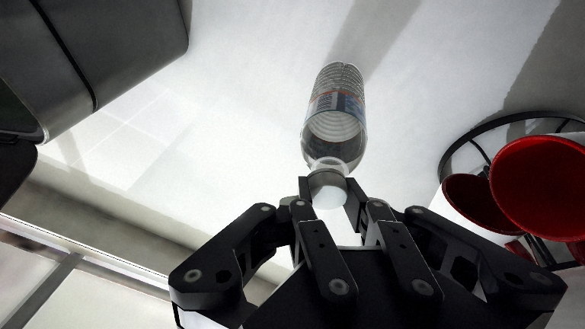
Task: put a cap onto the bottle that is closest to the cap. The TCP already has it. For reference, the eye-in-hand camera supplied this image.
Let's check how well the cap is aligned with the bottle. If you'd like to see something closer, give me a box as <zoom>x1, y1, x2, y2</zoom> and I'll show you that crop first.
<zoom>260, 70, 390, 200</zoom>
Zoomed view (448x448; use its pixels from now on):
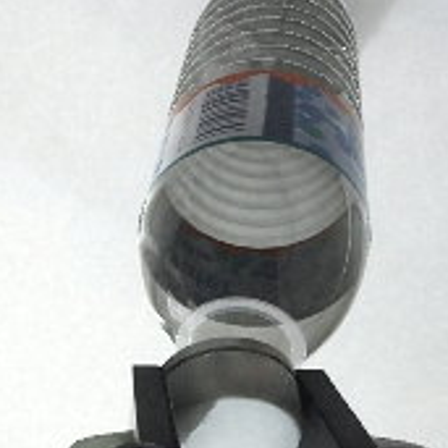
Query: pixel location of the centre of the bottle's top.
[239, 350]
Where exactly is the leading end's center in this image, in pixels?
[224, 387]
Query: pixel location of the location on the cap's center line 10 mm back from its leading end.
[229, 423]
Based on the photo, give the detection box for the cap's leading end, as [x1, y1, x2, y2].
[153, 336, 297, 432]
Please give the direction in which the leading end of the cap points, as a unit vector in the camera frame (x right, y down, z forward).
[0.02, -0.68, 0.73]
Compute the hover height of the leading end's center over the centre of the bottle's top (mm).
27.1 mm
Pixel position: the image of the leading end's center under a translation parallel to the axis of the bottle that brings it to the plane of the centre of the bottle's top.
[235, 304]
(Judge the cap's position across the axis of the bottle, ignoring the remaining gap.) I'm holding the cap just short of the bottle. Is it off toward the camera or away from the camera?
It's off toward the camera.
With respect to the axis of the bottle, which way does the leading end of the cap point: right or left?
left
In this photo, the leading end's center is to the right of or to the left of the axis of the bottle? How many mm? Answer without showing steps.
left, 2.4 mm
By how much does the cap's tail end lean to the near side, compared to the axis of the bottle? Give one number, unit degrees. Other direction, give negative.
0
